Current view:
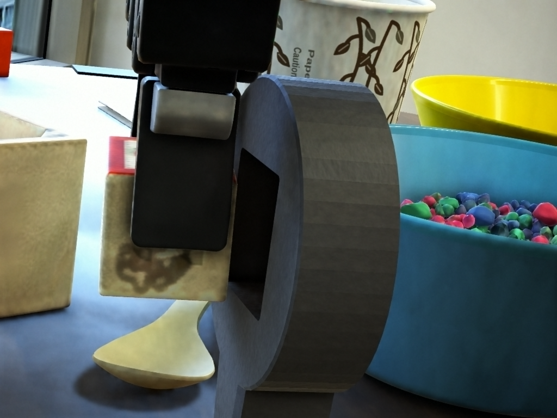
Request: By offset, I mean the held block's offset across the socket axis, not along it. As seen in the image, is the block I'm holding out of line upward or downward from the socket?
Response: upward
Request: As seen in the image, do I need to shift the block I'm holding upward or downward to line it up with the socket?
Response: downward
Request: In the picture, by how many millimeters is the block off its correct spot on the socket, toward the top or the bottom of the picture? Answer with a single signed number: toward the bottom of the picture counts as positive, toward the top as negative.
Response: -2.2 mm
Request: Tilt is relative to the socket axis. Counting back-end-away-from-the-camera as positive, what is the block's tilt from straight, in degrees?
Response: 10 degrees
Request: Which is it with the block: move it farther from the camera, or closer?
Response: Move it closer to the camera, 4.7 mm.
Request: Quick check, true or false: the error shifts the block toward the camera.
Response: False
